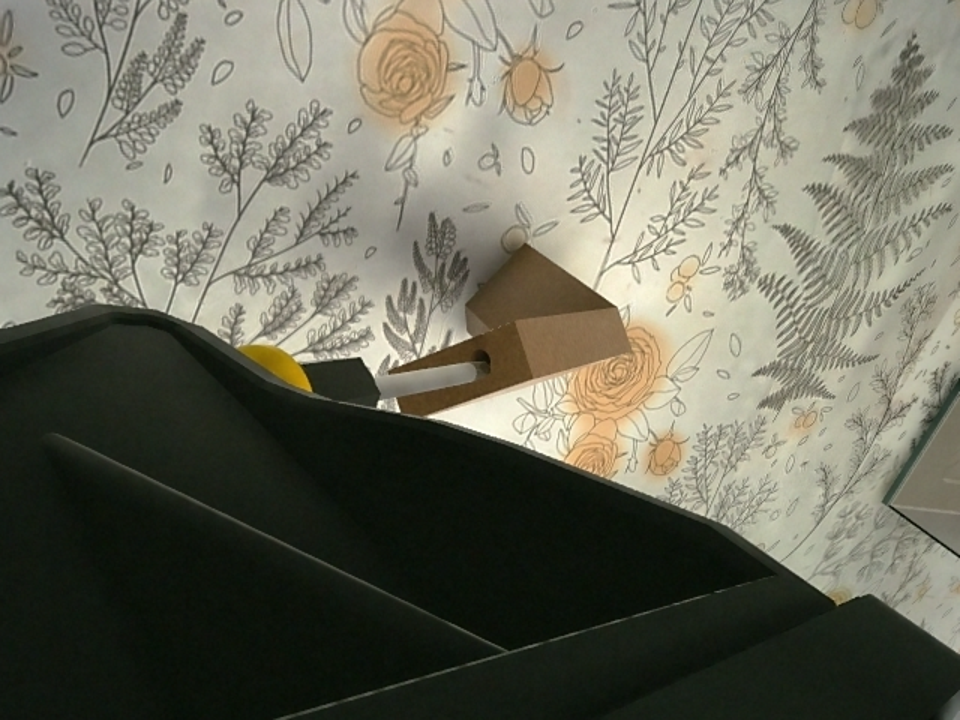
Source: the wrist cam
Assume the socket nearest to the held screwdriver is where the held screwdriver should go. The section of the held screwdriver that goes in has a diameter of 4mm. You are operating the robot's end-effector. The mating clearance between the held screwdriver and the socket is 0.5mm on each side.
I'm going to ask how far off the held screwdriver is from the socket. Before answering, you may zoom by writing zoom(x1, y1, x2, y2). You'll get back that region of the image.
zoom(370, 260, 550, 440)
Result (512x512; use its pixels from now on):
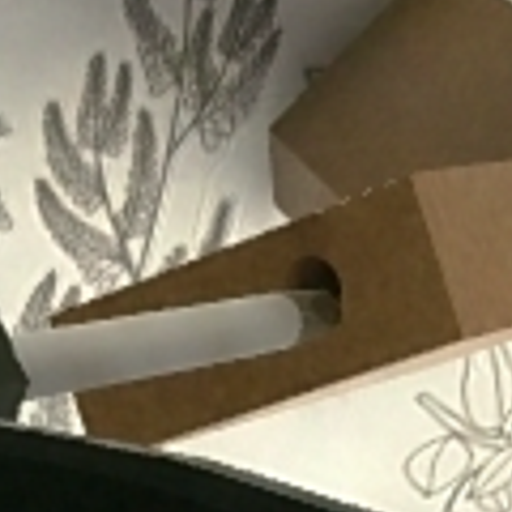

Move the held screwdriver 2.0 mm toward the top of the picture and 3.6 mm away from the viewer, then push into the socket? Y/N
Yes. It's already straight, so go ahead.
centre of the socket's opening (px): (312, 288)
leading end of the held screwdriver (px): (337, 310)
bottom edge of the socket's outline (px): (319, 321)
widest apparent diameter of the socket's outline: 66 px
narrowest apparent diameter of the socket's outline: 57 px
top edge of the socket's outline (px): (305, 256)
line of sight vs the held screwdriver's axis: 29 deg
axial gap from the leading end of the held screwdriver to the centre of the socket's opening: 3.2 mm
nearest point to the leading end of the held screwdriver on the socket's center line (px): (290, 293)
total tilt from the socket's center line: 2 deg
